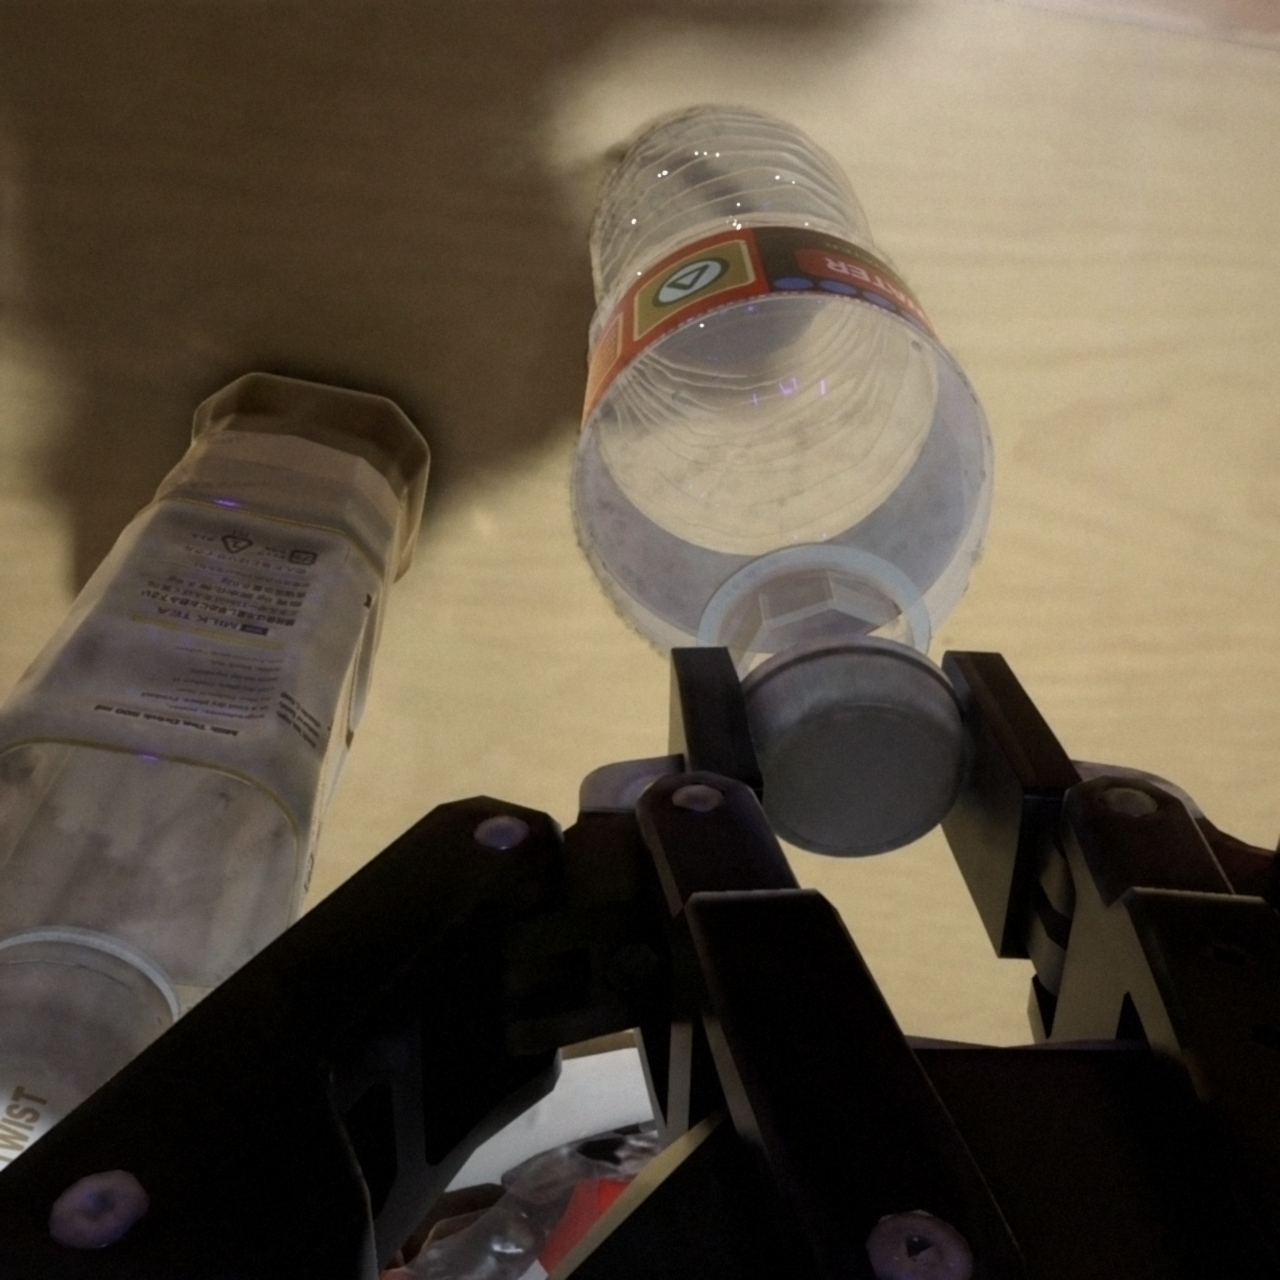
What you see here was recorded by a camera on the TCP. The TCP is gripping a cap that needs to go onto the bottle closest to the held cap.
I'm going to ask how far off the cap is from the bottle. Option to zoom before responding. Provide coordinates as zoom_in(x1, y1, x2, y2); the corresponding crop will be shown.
zoom_in(610, 450, 1020, 860)
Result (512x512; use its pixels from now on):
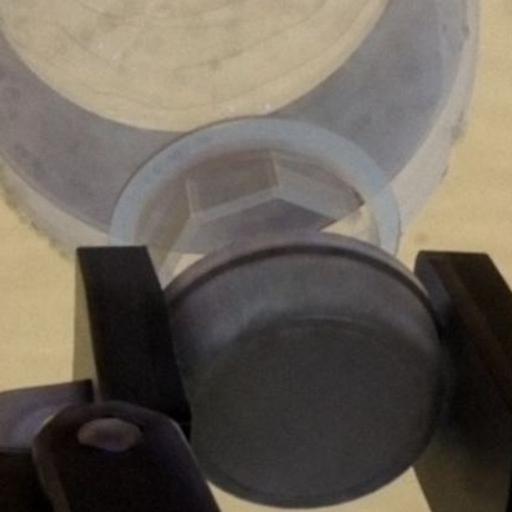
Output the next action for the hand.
Move the cap 2.2 mm toward the viewer. Then slide it straight on.
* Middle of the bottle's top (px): (269, 286)
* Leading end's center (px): (286, 346)
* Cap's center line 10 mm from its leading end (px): (301, 407)
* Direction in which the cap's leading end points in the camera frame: [-0.01, -0.52, 0.85]
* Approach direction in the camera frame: [-0.01, -0.54, 0.84]
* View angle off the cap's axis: 36°
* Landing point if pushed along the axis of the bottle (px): (276, 302)
